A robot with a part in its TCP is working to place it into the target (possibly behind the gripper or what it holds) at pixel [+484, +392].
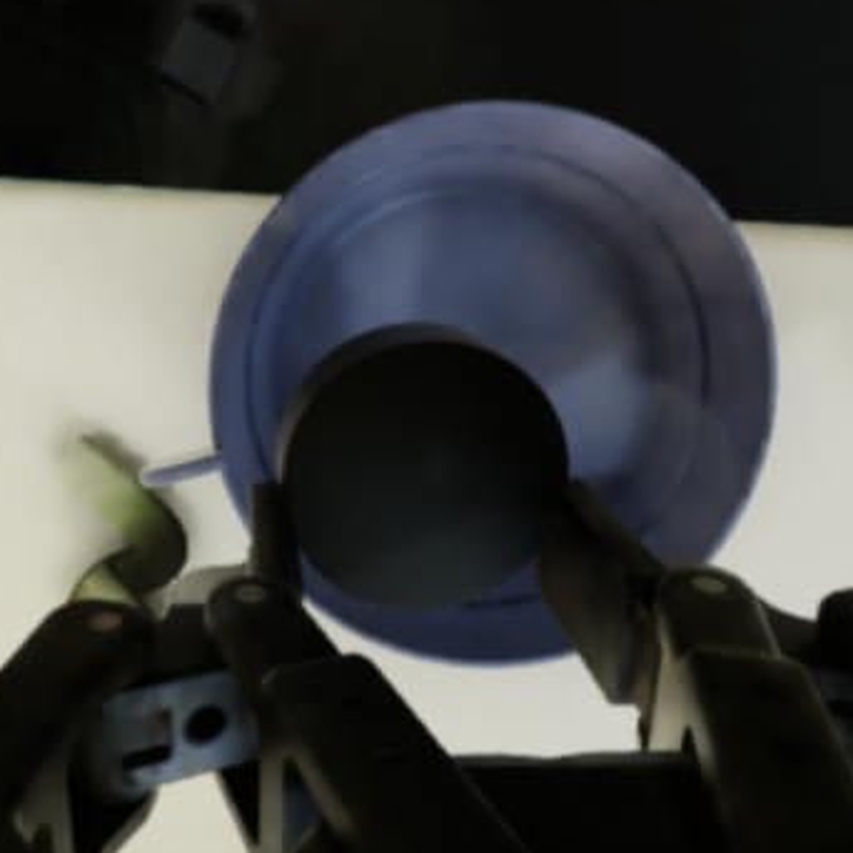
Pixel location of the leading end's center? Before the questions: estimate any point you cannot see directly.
(409, 452)
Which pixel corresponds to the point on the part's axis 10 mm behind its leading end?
(420, 472)
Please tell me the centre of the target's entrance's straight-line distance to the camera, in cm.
18.4 cm
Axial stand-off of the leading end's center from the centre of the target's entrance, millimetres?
Hard to tell from nearly end-on: roughly 2 to 22 mm. A look from the side would settle it.
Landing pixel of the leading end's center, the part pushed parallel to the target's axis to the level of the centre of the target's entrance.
(407, 446)
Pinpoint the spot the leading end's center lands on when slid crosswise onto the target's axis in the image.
(488, 396)
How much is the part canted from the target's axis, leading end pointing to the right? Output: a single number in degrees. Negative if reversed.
-10
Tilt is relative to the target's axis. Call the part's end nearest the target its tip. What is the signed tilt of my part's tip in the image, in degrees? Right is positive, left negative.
-10°
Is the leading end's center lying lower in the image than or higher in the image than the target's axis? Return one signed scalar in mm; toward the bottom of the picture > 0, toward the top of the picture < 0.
10.4
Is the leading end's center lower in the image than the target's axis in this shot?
Yes
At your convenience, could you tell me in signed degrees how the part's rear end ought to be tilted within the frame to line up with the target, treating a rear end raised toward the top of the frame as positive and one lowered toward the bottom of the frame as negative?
+11°
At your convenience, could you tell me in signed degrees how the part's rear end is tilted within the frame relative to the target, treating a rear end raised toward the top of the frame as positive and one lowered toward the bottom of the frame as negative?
-11°
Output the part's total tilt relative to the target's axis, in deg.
14
